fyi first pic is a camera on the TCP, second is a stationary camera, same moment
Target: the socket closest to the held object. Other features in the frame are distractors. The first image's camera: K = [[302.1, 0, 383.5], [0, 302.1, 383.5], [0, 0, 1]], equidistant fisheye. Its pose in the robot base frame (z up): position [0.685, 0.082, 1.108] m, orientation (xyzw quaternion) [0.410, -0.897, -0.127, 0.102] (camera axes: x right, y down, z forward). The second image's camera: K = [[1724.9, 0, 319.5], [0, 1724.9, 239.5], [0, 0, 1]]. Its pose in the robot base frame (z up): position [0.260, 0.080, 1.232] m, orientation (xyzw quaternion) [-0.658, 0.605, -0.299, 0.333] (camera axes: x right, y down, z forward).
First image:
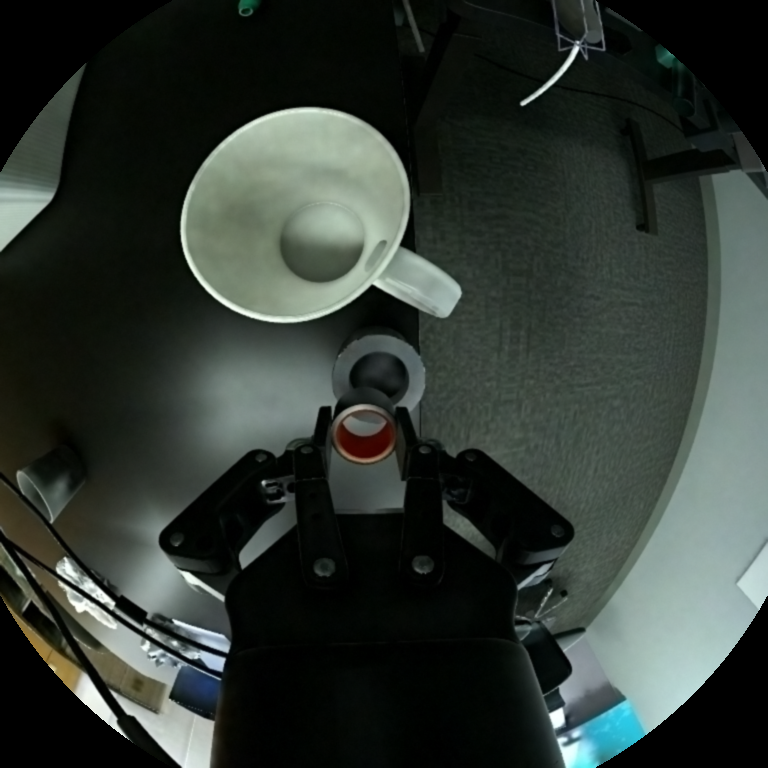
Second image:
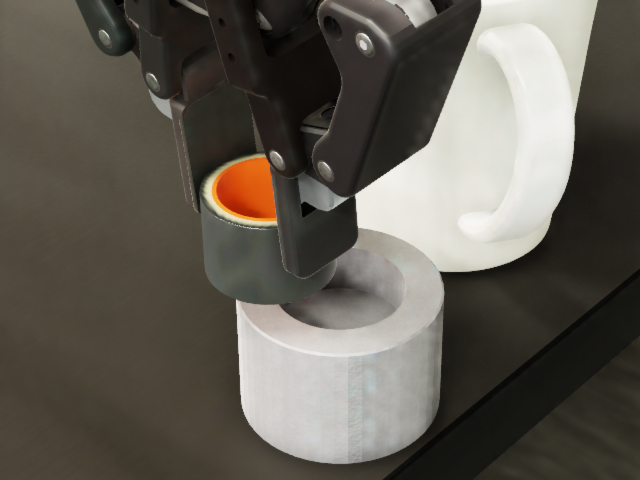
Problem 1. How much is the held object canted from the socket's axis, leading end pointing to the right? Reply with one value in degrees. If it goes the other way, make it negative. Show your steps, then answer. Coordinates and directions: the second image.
Leading end at (270, 264)
20 mm back along its center line: (268, 204)
If it were straight, that would be at (268, 204)
The difference has a component of 0.5 px to the left
At about 3.77 px/mm, that's 0.5 / 3.77 = 0.1 mm
Its rear end leans asin(0.1 / 20) = 0° that way
Answer: 0
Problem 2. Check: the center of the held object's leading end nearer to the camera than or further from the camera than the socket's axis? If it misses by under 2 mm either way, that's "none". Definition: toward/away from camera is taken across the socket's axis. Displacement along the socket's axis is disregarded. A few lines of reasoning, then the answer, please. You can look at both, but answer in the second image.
The second image: leading end at (270, 264), socket at (339, 287)
The first image: leading end at (364, 415), socket at (379, 381)
Let g be the gap along the axis, d the offset away from the second image's camera, and s the offset to the right in the second image
s ≈ -18.9 mm
In the second image it looks 6.3 mm out along the axis: 0.78 g + 0.62 d + 0.02 s = 6.3
In the first image it looks 18.0 mm out along the axis: 0.31 g - 0.78 d - 0.55 s = 18.0
Solving: g = 12.4 mm, d = -4.8 mm
Answer: Nearer
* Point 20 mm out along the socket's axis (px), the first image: (381, 392)
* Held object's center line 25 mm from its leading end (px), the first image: (365, 435)
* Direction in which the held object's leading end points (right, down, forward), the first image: [-0.07, -0.31, 0.95]
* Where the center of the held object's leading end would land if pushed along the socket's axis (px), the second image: (272, 299)
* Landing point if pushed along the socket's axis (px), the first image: (364, 407)
